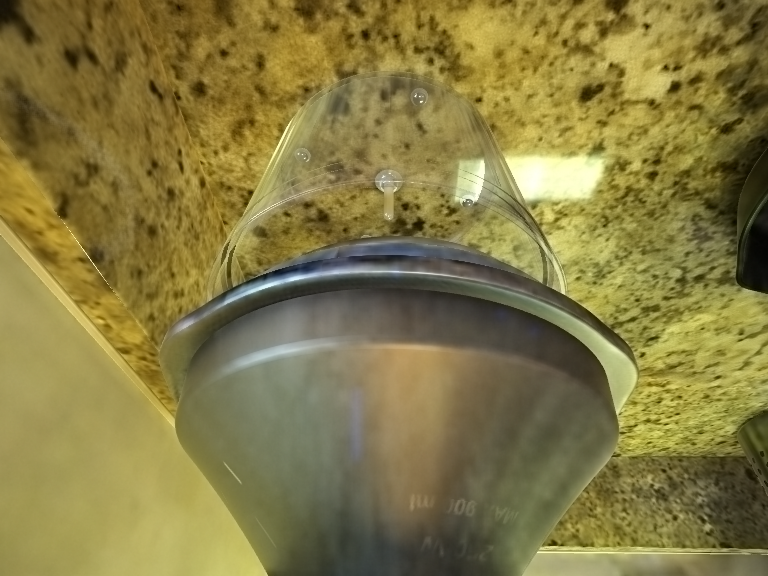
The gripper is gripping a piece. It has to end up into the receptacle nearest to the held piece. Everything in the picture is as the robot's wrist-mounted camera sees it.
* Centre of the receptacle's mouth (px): (386, 327)

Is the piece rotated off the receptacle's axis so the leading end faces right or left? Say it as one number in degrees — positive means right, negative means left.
+1

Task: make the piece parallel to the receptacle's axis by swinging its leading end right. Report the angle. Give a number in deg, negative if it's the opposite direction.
-1
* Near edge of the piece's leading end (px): (397, 232)
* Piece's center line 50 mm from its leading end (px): (393, 488)

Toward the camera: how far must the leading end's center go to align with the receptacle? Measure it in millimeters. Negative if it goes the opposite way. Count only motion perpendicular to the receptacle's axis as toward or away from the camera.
-6.2

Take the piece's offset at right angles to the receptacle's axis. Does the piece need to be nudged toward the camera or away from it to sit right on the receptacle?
Away from it
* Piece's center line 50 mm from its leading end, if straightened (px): (396, 488)
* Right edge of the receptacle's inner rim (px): (554, 327)
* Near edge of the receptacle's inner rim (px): (384, 186)

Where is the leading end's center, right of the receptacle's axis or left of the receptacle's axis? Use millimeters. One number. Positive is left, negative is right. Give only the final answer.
-3.4
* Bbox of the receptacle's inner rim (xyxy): [216, 187, 559, 405]
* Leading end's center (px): (395, 343)
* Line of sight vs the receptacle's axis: 53°
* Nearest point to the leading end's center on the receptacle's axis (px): (386, 352)
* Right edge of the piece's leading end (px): (542, 345)
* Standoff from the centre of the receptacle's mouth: 11.7 mm
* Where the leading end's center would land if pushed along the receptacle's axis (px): (395, 317)
